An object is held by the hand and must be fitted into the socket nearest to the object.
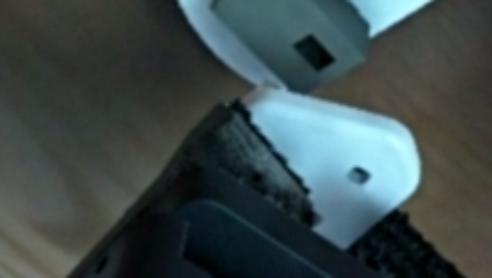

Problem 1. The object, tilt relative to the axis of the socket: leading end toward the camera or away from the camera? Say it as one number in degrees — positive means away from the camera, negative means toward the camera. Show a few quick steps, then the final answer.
Leading end at (273, 87)
10 mm back along its center line: (268, 111)
If it were straight, that would be at (267, 111)
The difference has a component of 0.6 px toward the camera
At about 3.07 px/mm, that's 0.6 / 3.07 = 0.2 mm
Its tail end leans asin(0.2 / 10) = 1° that way, so its leading end points away from the camera
Answer: 1

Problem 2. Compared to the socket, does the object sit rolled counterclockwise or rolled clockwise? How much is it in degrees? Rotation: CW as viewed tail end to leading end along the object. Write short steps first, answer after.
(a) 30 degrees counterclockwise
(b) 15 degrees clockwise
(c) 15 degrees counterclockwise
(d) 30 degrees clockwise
Across its leading end, its midline runs from (261, 79) to (286, 94)
Matched to the socket, that would run from (264, 77) to (283, 96)
So it's rolled about 15° counterclockwise
Answer: c

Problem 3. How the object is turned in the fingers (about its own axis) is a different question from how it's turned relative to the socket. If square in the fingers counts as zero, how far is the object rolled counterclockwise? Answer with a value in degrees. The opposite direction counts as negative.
5

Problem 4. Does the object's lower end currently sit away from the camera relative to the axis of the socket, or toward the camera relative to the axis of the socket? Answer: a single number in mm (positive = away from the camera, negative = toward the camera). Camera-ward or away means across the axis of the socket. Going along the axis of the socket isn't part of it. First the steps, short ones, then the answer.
Leading end at (273, 87), socket at (314, 53)
Gap along the axis ≈ 11.9 mm
Pushed straight in, it lands at (280, 60)
Its miss has a component of 14.6 px away from the camera
Scale that way ≈ 3.01 px/mm
Offset = 14.6 / 3.01 = 4.9 mm
Answer: 4.9

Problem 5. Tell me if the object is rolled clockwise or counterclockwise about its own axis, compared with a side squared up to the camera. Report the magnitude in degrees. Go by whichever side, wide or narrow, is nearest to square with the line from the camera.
Clockwise, 23 degrees

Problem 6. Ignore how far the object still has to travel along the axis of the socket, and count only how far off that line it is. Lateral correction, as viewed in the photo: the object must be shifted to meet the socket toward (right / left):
Right

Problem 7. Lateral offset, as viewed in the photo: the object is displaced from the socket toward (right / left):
Left

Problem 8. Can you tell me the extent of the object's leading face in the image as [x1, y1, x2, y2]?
[257, 75, 290, 99]

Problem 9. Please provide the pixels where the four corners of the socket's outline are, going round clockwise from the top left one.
(291, 45), (311, 33), (337, 60), (317, 72)

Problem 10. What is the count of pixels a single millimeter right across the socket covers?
3.8

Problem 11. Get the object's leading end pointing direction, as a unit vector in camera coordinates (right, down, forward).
[0.15, -0.57, 0.81]
